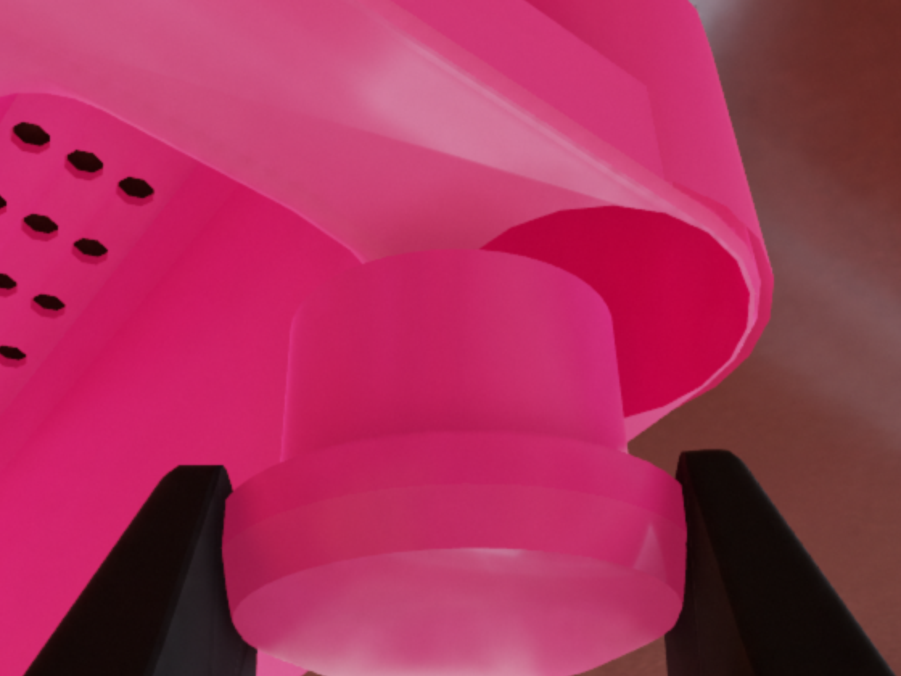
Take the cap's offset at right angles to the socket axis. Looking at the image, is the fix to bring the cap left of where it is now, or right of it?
The fix is to bring it right.
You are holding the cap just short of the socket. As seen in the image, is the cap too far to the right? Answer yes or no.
No
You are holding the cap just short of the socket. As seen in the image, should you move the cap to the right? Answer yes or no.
Yes
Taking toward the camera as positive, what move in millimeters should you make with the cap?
-7 mm
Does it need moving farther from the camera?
Yes.
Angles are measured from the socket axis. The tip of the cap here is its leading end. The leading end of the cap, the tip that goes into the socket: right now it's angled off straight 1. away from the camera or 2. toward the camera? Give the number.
2
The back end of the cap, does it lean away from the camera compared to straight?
Yes
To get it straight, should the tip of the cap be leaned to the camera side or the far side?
Lean it 12.9° to the far side.
